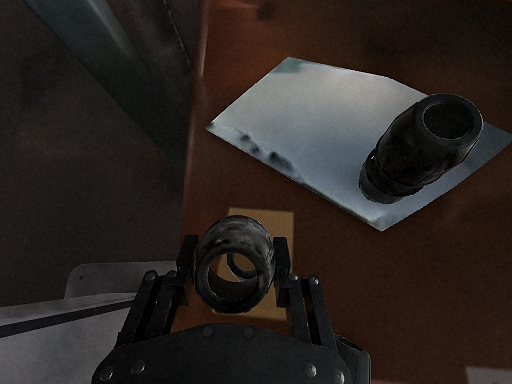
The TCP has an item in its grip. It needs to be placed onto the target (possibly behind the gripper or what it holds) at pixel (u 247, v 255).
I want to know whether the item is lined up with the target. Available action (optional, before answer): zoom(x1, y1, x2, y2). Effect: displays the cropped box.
zoom(180, 190, 290, 300)
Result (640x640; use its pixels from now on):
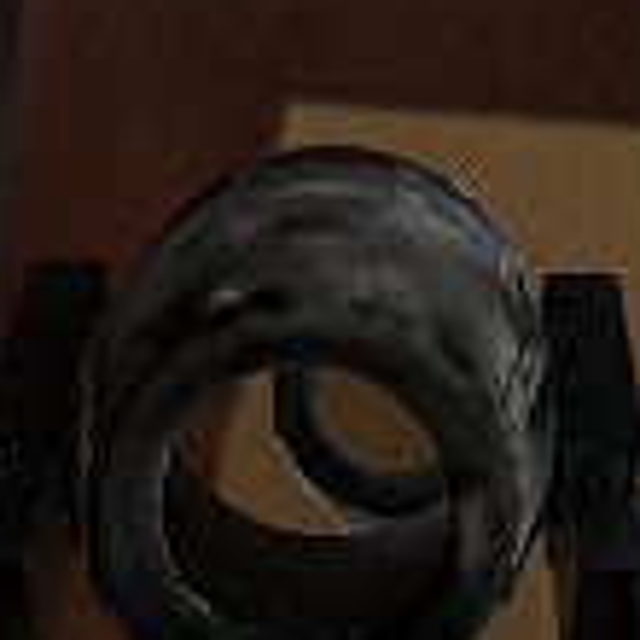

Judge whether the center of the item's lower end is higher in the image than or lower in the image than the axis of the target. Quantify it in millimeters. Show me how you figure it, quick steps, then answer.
Leading end at (332,355), target at (393,382)
Gap along the axis ≈ 40.4 mm
Pushed straight on, it lands at (393,376)
Its miss has a component of 5.8 px toward the top of the picture
Scale that way ≈ 7.58 px/mm
Offset = 5.8 / 7.58 = 0.8 mm
=> Higher, 0.8 mm

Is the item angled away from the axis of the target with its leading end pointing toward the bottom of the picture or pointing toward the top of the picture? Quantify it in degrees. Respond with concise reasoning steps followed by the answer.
Leading end at (332,355)
30 mm back along its center line: (315,447)
If it were straight, that would be at (264,332)
The difference has a component of 114.0 px toward the bottom of the picture
At about 11.52 px/mm, that's 114.0 / 11.52 = 9.9 mm
Its rear end leans asin(9.9 / 30) = 19° that way, so its leading end points toward the top of the picture
=> Up, 19 deg

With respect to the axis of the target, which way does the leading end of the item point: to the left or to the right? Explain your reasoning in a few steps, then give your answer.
Leading end at (332,355)
30 mm back along its center line: (315,447)
If it were straight, that would be at (264,332)
The difference has a component of 48.8 px to the right
At about 10.91 px/mm, that's 48.8 / 10.91 = 4.5 mm
Its rear end leans asin(4.5 / 30) = 9° that way, so its leading end points to the left
=> Left

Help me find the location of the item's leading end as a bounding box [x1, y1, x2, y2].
[119, 144, 544, 565]

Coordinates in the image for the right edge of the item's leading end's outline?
(545,345)

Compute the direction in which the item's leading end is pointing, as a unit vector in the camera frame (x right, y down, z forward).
[-0.02, -0.04, 1.00]

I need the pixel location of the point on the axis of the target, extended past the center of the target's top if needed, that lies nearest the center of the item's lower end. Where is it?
(332,363)

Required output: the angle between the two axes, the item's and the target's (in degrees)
21 deg
